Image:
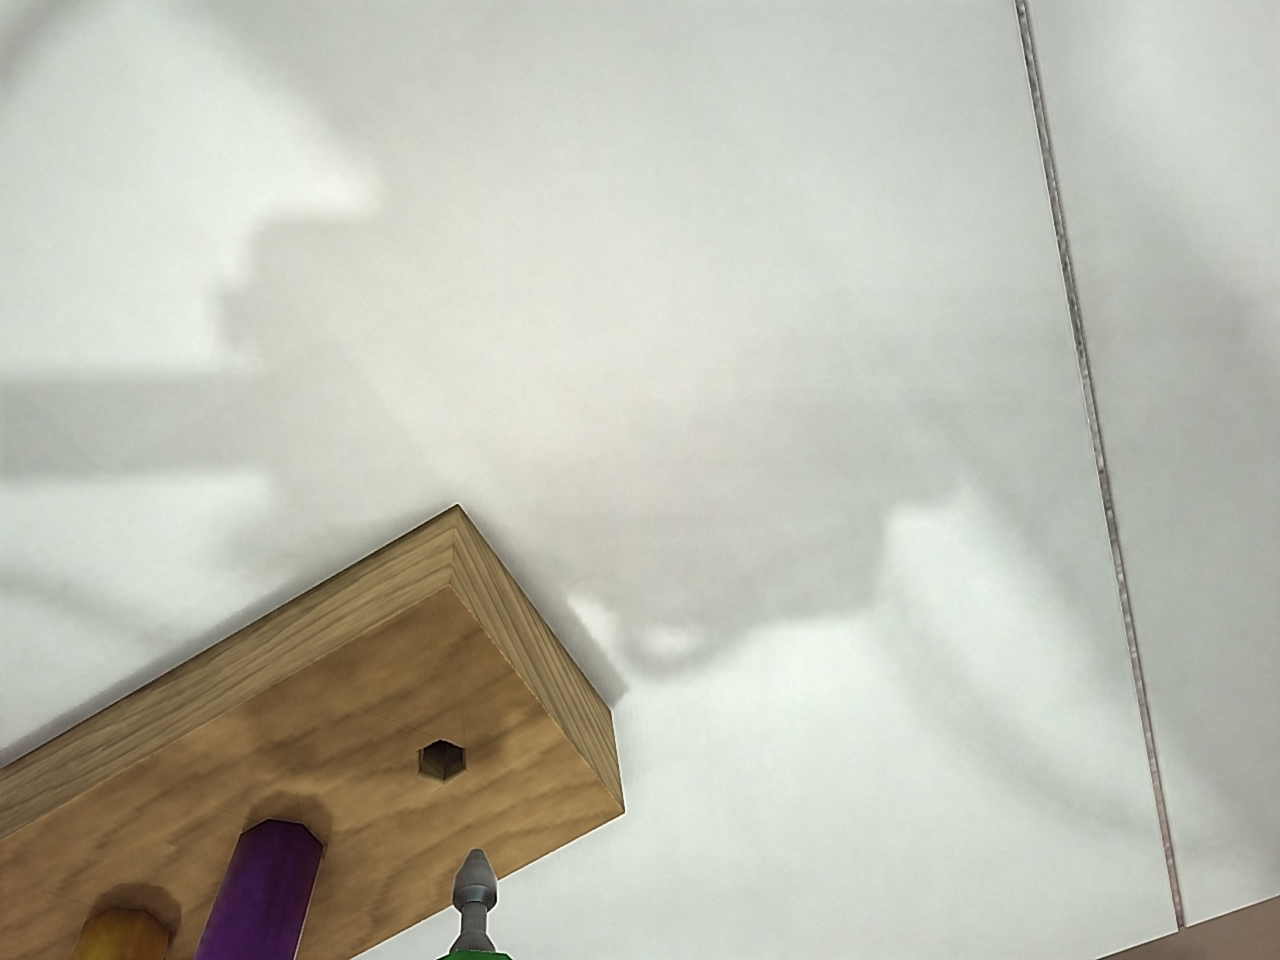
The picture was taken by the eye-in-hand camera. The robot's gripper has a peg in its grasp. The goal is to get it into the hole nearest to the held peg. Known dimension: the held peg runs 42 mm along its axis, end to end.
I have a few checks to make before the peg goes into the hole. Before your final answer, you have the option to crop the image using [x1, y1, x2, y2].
[280, 430, 810, 960]
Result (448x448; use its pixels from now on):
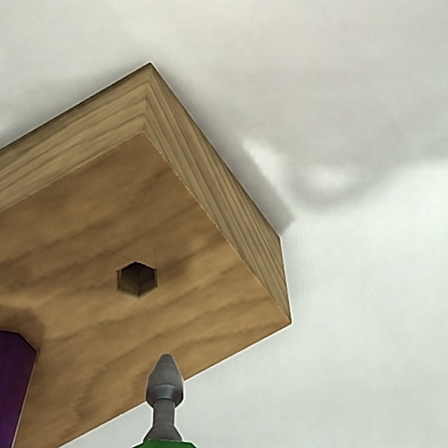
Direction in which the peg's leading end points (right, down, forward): [-0.10, -0.50, 0.86]
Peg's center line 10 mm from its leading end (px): (163, 424)
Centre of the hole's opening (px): (136, 280)
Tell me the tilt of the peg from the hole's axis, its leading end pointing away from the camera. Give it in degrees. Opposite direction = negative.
-6.2
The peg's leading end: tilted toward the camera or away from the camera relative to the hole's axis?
Toward
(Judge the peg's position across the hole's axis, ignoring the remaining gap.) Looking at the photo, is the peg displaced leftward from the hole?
No
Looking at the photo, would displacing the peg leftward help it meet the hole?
Yes
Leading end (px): (166, 357)
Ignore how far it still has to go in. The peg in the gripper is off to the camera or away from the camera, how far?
To the camera, 8.7 mm.
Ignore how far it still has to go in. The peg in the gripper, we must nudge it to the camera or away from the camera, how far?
Away from the camera, 8.7 mm.
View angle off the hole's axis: 38.3°
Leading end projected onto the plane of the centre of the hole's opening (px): (171, 235)
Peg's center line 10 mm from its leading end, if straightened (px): (163, 417)
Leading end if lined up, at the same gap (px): (124, 407)
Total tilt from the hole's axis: 6.2°
